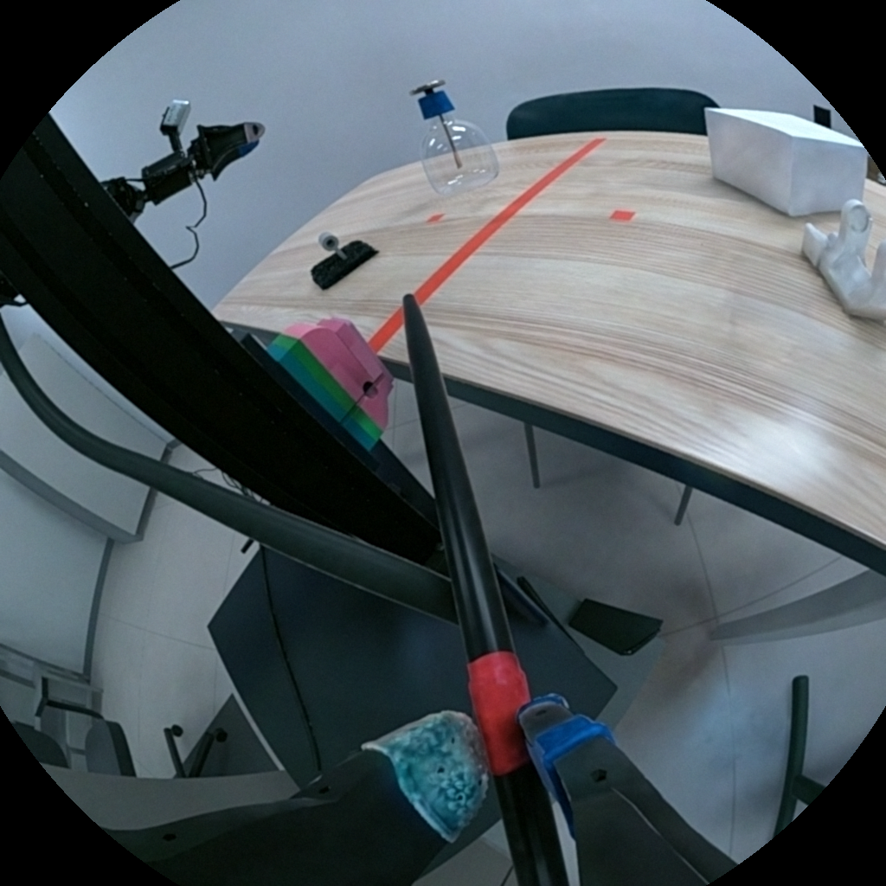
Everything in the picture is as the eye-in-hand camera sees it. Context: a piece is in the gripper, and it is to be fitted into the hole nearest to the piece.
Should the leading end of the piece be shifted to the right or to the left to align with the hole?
left

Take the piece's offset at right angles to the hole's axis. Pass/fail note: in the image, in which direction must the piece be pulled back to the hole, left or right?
Left

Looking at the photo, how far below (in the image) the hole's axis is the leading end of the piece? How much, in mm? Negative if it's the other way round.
-6.3

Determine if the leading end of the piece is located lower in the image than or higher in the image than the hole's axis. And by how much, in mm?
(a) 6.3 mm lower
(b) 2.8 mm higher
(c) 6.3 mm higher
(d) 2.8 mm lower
c

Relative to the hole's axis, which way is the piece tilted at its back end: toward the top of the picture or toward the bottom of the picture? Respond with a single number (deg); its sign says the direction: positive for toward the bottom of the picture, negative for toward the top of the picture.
7

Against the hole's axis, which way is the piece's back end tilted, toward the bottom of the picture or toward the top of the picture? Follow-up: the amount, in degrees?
7 degrees down

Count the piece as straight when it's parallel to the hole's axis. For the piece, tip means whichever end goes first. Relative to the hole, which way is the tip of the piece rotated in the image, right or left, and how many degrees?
Right, 15 degrees

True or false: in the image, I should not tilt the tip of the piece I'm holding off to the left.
False
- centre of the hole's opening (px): [330, 243]
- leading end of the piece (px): [408, 297]
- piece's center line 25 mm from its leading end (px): [413, 319]
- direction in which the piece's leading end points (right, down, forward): [-0.17, -0.76, 0.63]
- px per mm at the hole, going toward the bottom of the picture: 0.8
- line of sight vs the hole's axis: 13 degrees
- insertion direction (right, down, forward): [-0.43, -0.62, 0.65]

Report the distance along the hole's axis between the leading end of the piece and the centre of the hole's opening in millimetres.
Unclear when looking along the axis: roughly 205 to 249 mm. A side view would settle it.
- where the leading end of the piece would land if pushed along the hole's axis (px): [333, 237]
